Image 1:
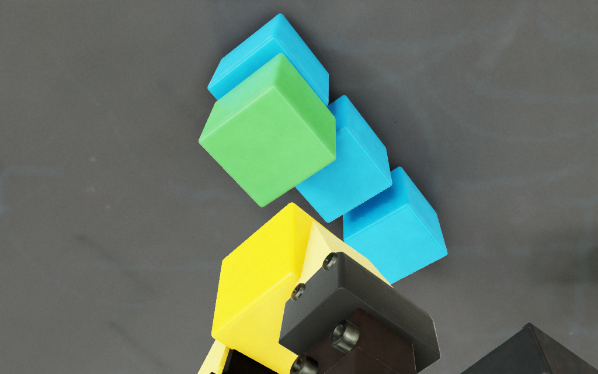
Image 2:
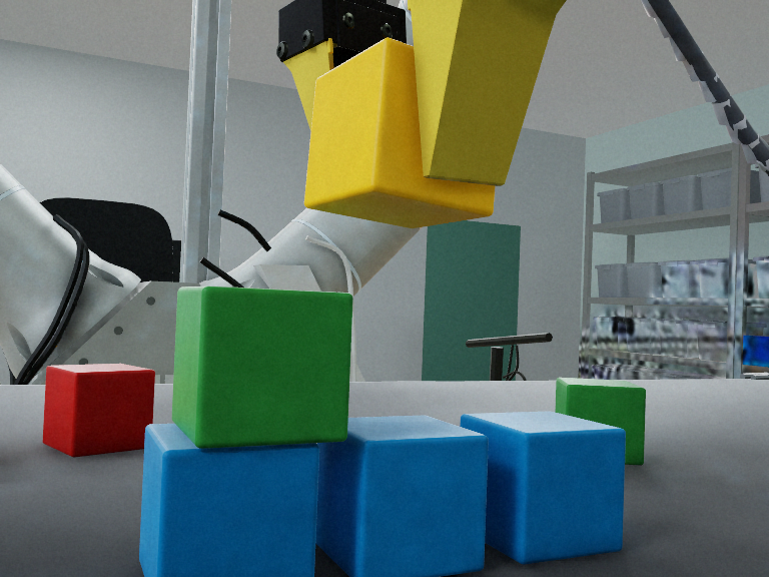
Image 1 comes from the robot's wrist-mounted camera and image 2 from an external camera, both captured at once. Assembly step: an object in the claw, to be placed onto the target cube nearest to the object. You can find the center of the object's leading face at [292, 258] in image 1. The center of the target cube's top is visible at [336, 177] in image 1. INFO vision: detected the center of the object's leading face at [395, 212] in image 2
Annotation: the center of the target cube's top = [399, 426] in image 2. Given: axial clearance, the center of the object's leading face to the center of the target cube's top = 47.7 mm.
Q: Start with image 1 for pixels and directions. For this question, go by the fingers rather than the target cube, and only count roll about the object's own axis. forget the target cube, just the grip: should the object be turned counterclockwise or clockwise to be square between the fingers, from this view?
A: counterclockwise
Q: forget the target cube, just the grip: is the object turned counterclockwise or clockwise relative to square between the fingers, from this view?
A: clockwise
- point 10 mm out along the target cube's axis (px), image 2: [401, 382]
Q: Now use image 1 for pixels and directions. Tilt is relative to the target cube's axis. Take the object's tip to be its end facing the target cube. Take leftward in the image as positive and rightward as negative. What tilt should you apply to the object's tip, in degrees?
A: -4°
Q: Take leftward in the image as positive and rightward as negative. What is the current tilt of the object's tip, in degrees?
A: 4°
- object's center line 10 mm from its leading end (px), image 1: [293, 281]
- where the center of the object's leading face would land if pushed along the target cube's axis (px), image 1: [300, 177]
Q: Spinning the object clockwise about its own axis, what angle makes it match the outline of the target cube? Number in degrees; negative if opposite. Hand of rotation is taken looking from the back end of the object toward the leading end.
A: +8
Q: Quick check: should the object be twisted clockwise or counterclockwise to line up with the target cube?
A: clockwise
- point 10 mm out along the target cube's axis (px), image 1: [336, 192]
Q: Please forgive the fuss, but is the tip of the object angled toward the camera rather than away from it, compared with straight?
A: Yes
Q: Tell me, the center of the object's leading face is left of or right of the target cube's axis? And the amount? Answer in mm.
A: left, 13.2 mm
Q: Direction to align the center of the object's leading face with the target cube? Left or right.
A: right
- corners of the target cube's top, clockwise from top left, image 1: [278, 170], [346, 125], [394, 185], [327, 225]
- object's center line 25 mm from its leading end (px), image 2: [405, 98]
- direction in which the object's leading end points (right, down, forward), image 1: [-0.01, -0.55, 0.84]
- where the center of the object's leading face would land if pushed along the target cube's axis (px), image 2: [386, 435]
